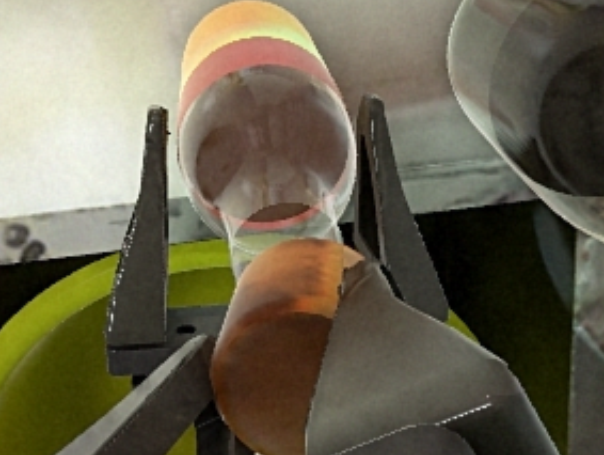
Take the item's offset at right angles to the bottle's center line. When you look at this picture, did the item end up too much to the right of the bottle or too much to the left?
right
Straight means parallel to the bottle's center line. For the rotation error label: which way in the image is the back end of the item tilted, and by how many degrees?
Left, 9°
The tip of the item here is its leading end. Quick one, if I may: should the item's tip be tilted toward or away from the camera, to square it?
Toward
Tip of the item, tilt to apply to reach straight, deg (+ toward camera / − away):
10°
